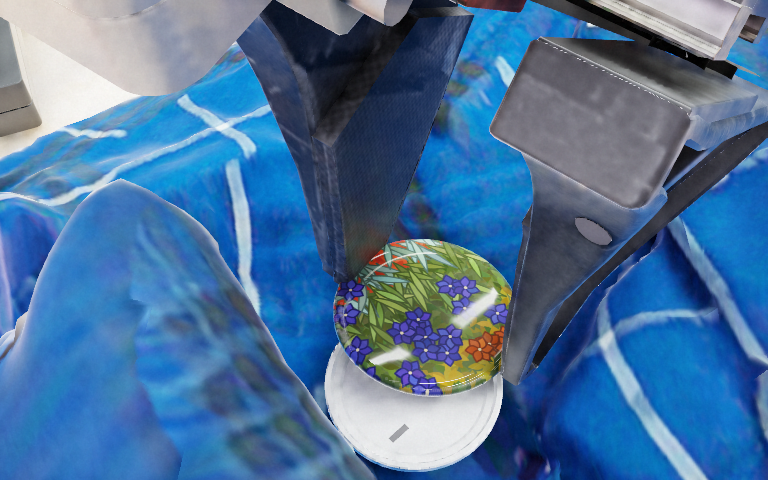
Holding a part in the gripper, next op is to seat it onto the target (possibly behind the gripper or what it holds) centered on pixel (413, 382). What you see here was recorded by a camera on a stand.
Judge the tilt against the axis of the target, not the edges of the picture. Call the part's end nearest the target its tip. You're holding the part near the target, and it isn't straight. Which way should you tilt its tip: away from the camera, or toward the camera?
away
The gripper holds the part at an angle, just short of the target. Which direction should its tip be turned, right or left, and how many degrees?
Right, 4 degrees
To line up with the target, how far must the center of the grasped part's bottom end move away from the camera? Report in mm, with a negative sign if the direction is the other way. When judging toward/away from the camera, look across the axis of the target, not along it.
-12.8
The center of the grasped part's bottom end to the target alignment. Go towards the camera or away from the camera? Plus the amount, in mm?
12.8 mm towards
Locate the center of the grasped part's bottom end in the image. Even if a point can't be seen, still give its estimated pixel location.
(426, 316)
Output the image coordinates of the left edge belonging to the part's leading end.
(333, 307)
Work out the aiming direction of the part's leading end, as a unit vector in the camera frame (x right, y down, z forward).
[-0.07, 0.63, 0.77]
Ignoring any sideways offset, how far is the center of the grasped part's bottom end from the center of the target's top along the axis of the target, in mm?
8.9 mm
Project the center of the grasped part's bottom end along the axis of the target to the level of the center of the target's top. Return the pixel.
(425, 333)
